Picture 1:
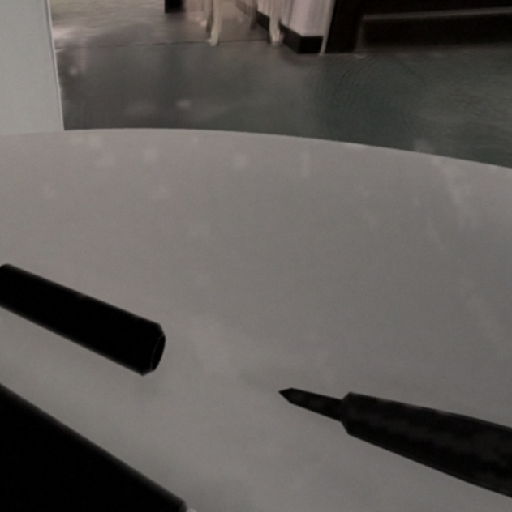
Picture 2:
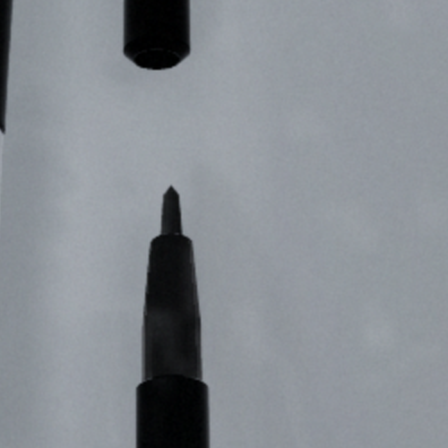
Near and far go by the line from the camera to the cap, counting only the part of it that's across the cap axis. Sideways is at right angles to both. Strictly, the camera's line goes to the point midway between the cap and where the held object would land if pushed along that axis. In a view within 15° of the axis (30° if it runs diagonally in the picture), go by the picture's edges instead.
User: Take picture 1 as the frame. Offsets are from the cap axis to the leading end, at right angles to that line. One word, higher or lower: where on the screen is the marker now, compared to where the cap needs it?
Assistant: higher

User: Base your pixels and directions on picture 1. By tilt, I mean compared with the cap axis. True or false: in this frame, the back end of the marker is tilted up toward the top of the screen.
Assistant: True

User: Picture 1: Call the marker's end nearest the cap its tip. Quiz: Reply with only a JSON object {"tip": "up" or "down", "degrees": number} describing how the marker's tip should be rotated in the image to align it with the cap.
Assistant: {"tip": "up", "degrees": 7}

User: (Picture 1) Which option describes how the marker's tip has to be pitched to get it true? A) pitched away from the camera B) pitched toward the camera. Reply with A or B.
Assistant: B
